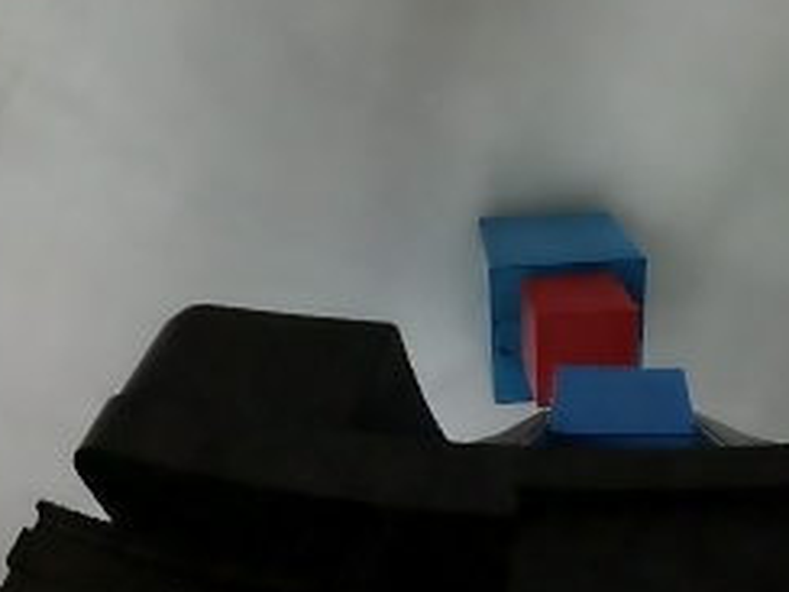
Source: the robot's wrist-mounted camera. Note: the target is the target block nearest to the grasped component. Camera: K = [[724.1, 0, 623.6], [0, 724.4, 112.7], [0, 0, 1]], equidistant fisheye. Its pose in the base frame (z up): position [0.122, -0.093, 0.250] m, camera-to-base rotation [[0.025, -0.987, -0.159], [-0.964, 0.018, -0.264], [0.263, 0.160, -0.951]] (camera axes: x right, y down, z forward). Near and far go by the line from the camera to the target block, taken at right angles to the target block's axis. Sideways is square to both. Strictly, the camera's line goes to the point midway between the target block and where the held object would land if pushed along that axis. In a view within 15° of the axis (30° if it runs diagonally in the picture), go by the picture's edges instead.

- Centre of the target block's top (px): (587,360)
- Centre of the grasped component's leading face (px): (617,419)
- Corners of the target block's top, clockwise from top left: (535,316), (639,307), (635,399), (537,410)
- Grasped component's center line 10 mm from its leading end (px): (618,442)
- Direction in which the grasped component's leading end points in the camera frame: [-0.01, -0.13, 0.99]
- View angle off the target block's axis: 31.3 degrees
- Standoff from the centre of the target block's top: 33.7 mm
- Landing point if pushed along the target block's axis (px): (586,354)
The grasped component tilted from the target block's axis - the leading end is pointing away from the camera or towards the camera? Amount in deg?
7.0 degrees away
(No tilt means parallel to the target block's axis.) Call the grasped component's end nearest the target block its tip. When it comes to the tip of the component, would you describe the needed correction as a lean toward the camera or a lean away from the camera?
Toward
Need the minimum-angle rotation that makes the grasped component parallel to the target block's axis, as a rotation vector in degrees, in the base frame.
[14, -2, 0]
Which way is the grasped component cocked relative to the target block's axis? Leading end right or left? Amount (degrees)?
12.8 degrees right
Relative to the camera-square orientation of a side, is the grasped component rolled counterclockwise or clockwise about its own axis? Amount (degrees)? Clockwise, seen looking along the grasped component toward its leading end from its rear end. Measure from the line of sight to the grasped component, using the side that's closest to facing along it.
2.4 degrees clockwise
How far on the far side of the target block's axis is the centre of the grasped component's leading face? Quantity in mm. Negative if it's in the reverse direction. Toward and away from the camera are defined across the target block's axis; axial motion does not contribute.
-1.9
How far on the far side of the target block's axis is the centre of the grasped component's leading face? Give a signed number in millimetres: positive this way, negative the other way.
-1.9
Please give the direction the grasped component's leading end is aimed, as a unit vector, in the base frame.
[-0.03, -0.25, -0.97]
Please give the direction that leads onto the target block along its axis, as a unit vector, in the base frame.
[0.00, 0.00, -1.00]
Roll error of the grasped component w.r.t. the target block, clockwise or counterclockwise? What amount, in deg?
0.7 degrees clockwise
